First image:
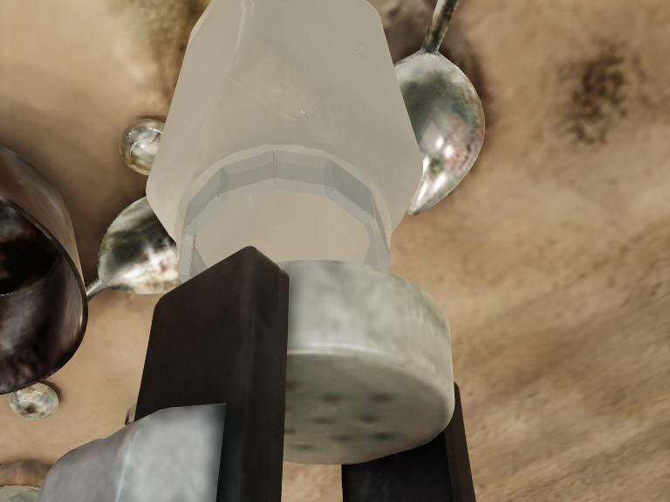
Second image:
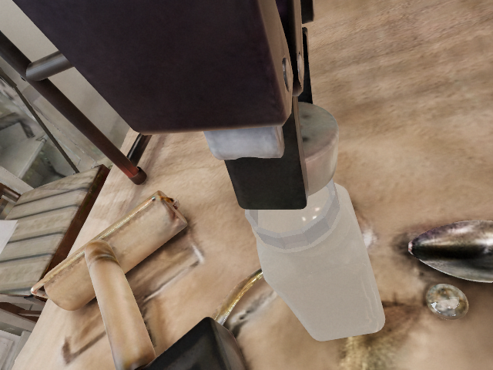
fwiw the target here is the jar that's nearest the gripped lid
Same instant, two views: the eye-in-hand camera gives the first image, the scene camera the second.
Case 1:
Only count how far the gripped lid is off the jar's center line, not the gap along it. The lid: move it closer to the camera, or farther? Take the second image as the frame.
Closer
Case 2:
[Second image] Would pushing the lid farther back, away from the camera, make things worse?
Yes
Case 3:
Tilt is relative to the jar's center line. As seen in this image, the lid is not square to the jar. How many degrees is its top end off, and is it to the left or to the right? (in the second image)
16 degrees, to the right
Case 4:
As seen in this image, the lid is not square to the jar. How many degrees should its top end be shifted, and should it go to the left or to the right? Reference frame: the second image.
16 degrees, to the left
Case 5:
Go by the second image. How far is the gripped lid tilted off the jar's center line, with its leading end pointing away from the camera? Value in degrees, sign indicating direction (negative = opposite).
-2
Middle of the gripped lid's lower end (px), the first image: (323, 328)
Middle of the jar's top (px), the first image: (284, 268)
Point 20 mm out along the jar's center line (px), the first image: (284, 355)
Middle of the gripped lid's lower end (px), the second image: (281, 164)
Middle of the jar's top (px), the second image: (286, 196)
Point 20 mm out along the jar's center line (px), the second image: (267, 160)
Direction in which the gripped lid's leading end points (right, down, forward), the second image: [0.16, 0.73, 0.67]
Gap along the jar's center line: 7.6 mm
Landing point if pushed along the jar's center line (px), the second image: (287, 177)
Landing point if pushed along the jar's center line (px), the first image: (322, 298)
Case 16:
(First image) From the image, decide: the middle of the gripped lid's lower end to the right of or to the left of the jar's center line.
Right
